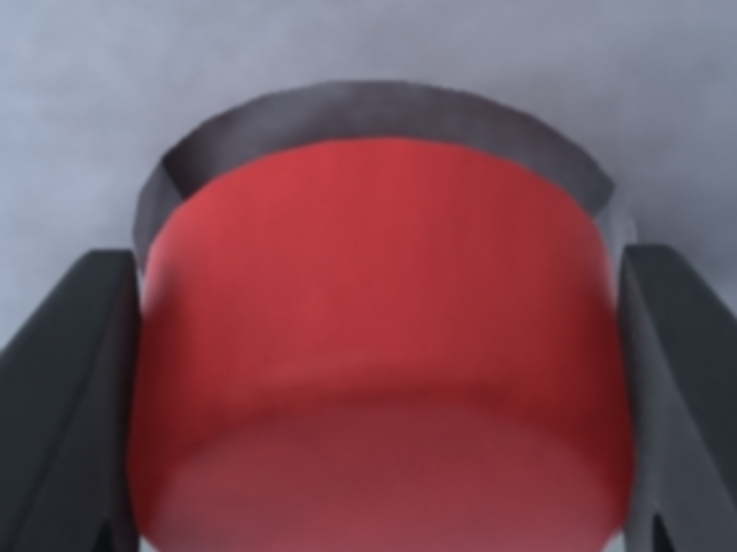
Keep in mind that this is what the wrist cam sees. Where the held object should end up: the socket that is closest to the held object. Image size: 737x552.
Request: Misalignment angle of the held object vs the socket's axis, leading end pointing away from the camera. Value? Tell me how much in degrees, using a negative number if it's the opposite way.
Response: -1

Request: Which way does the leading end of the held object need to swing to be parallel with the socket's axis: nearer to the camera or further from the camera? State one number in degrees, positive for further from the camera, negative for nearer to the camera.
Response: 1

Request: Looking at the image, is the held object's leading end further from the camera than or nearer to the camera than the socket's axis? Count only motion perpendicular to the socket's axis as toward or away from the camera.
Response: nearer

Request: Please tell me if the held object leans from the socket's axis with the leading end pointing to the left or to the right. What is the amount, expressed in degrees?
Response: left, 4°

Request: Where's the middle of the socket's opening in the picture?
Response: (383, 254)

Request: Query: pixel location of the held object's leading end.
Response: (378, 290)

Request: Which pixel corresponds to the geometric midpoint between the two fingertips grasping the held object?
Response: (379, 322)

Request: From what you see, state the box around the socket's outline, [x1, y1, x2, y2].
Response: [131, 80, 637, 401]

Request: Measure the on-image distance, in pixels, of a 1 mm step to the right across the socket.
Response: 15.0

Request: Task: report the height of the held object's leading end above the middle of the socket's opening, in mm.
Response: 3.3 mm

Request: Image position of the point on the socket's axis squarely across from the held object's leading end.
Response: (381, 296)

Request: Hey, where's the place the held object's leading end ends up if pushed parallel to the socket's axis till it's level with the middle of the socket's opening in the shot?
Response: (380, 248)

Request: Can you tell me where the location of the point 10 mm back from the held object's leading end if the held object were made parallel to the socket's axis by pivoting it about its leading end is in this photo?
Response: (370, 429)
